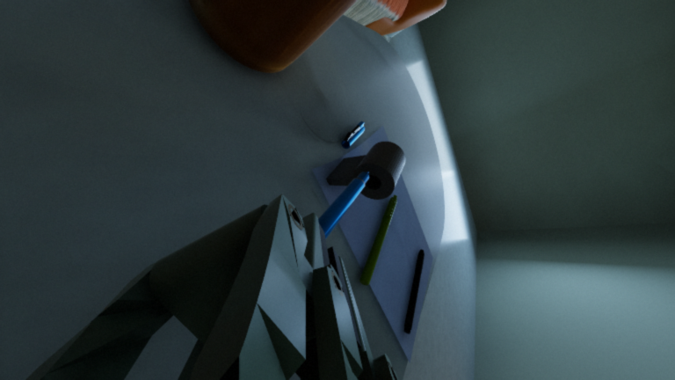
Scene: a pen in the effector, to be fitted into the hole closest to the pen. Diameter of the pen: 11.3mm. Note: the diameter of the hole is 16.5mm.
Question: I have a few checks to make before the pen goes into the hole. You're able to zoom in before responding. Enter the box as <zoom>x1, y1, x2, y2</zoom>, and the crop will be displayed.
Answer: <zoom>330, 120, 430, 220</zoom>
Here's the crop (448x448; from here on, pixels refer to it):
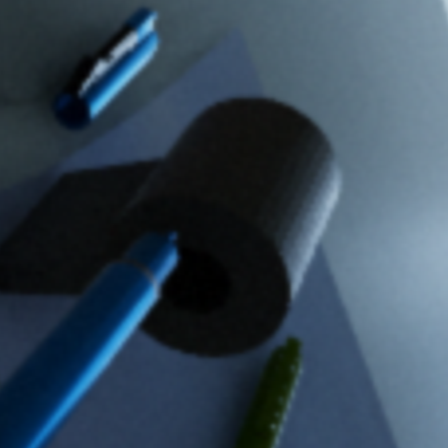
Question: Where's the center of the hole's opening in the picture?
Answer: [192, 281]
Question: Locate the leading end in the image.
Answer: [171, 234]
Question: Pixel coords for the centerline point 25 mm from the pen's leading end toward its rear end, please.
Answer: [125, 290]
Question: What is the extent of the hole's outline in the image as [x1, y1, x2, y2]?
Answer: [155, 247, 231, 313]
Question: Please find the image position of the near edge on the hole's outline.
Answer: [210, 254]
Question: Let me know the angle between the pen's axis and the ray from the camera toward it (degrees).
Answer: 31
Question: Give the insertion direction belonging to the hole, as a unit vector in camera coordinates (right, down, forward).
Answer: [0.43, -0.57, 0.70]
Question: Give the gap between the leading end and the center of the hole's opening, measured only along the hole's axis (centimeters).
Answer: 0.29
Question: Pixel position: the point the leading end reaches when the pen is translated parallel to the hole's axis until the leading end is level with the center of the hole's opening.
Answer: [175, 227]
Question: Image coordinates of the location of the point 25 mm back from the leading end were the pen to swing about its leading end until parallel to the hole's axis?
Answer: [125, 304]
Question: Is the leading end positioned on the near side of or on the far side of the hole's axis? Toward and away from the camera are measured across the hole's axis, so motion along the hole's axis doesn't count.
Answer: Near side
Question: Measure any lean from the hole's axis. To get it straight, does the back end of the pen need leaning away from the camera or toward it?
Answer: Away from the camera
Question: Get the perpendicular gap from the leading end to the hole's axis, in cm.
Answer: 1.31
